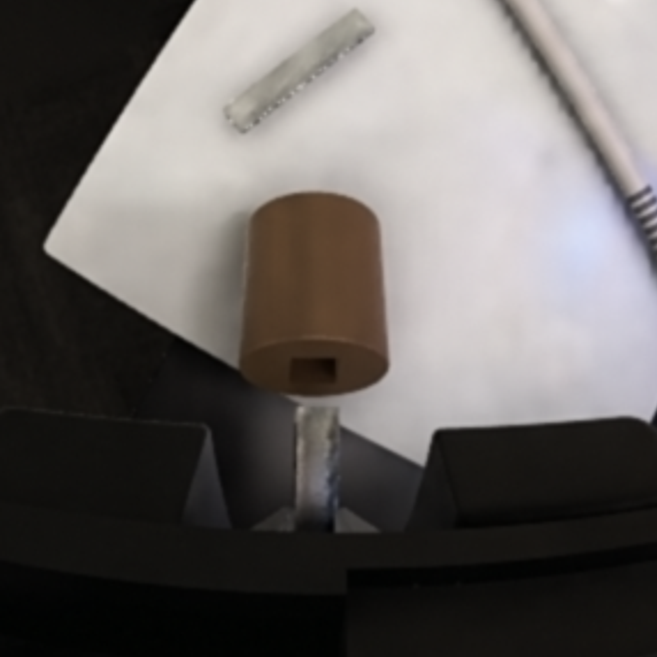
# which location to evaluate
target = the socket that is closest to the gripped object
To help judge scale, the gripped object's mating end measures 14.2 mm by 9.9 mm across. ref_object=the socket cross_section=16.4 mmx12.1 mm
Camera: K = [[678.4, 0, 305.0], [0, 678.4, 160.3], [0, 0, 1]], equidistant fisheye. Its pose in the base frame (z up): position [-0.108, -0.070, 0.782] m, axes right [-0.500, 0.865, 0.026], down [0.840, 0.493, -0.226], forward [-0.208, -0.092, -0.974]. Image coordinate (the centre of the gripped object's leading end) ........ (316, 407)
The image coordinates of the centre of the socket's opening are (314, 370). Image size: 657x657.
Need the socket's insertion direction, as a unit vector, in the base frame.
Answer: [-0.78, -0.43, -0.46]

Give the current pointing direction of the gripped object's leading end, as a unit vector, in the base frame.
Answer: [-0.86, -0.47, -0.20]

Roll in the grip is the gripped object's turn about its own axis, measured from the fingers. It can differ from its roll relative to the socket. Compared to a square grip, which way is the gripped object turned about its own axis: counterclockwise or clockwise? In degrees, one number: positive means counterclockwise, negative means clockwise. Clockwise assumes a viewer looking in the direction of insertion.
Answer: -3

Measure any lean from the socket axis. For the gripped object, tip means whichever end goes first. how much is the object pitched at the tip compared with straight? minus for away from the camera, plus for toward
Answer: +16°

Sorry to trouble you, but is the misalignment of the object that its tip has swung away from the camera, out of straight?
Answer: No

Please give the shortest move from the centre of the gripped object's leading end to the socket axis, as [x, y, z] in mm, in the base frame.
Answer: [-0.3, -1.0, 1.4]

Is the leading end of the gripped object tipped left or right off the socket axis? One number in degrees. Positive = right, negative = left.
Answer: 1

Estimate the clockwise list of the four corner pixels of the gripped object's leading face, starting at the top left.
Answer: (296, 405), (339, 405), (334, 409), (295, 408)

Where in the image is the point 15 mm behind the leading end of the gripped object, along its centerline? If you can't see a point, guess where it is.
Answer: (315, 468)

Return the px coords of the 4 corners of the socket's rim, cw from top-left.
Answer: (290, 356), (341, 357), (335, 383), (288, 382)

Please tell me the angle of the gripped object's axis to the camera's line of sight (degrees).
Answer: 86

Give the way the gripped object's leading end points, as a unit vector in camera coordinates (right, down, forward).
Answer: [0.02, -0.91, 0.41]

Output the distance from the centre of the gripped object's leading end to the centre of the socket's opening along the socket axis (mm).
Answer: 9.1

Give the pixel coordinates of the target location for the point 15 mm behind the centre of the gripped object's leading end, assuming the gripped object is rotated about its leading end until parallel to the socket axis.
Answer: (316, 465)

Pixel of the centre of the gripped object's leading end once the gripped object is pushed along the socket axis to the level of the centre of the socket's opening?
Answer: (316, 373)

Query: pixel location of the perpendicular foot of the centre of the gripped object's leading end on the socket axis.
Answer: (314, 405)
